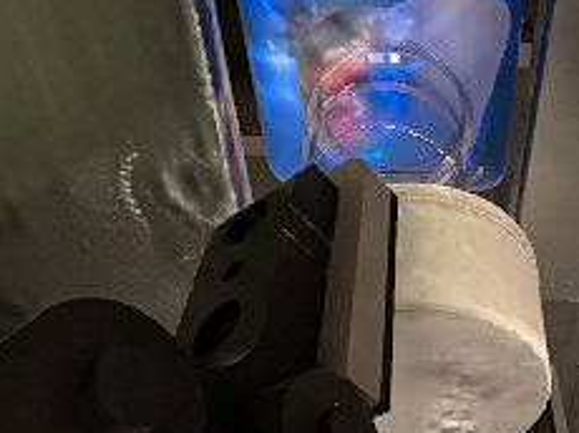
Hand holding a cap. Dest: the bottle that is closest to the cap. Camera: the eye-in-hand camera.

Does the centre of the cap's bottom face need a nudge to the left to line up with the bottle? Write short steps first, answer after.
Leading end at (412, 283), bottle at (385, 196)
Gap along the axis ≈ 32.2 mm
Pushed straight on, it lands at (410, 169)
Its miss has a component of 25.2 px to the right
Scale that way ≈ 4.95 px/mm
Offset = 25.2 / 4.95 = 5.1 mm
Answer: Yes

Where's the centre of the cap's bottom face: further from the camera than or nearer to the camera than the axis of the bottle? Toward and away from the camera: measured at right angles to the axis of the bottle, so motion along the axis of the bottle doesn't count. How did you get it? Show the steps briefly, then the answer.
Leading end at (412, 283), bottle at (385, 196)
Gap along the axis ≈ 32.2 mm
Pushed straight on, it lands at (410, 169)
Its miss has a component of 28.1 px nearer to the camera
Scale that way ≈ 4.07 px/mm
Offset = 28.1 / 4.07 = 6.9 mm
Answer: Nearer
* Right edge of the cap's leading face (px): (534, 284)
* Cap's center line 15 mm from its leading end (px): (413, 354)
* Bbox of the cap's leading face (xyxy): [286, 182, 535, 359]
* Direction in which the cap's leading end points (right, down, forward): [-0.03, -0.73, 0.68]
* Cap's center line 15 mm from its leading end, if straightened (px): (413, 354)
